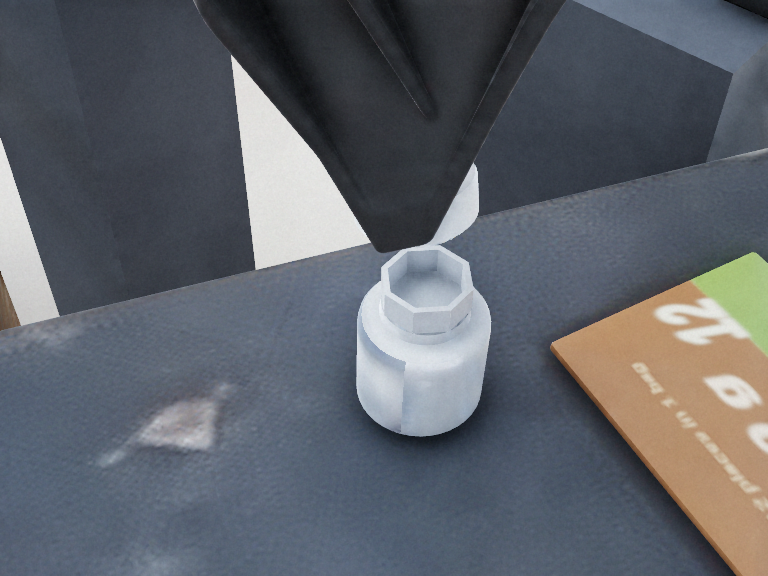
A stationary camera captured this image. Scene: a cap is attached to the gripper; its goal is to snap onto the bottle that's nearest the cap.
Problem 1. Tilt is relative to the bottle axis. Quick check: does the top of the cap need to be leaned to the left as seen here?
No.
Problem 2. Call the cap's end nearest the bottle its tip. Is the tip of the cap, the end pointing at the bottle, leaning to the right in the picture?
Yes
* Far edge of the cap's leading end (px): (420, 182)
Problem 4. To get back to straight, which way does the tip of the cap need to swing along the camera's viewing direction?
Away from the camera
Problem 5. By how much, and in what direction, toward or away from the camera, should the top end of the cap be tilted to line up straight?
10° toward the camera
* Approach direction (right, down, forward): [-0.01, 0.67, 0.75]
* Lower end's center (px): (416, 215)
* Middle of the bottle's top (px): (427, 278)
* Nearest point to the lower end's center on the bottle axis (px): (430, 217)
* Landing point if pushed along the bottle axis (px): (413, 276)
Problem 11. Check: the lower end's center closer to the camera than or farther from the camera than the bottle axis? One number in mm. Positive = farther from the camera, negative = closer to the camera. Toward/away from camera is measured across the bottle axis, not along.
0.4
